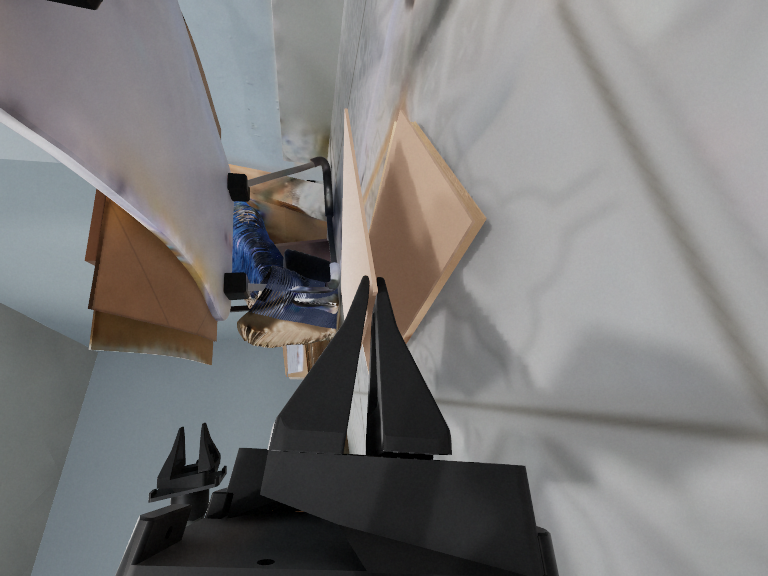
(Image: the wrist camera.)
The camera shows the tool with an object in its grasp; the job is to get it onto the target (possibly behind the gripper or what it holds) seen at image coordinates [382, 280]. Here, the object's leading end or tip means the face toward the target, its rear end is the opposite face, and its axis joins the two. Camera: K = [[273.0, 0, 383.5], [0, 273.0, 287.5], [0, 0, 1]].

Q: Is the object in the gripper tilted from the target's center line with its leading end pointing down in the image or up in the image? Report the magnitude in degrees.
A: Up, 1°

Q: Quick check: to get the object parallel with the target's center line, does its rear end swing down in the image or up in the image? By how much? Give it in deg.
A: Up, 1°

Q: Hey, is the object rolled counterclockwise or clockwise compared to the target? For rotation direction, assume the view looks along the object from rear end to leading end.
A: Clockwise

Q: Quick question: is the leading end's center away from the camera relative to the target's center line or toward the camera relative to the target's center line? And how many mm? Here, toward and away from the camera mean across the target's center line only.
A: Unclear from this view: probably between 3.0 mm toward and 12.0 mm away. A closer look or another angle would help.

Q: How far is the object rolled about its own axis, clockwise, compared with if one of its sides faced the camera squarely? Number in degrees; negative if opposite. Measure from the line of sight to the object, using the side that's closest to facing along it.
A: -26

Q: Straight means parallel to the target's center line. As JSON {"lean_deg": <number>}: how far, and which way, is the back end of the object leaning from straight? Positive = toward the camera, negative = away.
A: {"lean_deg": -7}

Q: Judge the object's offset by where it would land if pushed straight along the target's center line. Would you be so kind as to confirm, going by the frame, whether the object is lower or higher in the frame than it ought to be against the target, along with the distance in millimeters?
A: Lower, 6.9 mm

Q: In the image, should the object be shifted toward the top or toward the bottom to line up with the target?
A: Toward the top
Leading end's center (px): (350, 288)
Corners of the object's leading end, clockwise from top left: (347, 103), (378, 291), (351, 379), (342, 288)
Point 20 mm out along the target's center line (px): (362, 281)
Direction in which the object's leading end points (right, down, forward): [0.98, -0.07, 0.20]
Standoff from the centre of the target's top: 32.9 mm
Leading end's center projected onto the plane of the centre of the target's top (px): (382, 287)
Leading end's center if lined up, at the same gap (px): (350, 281)
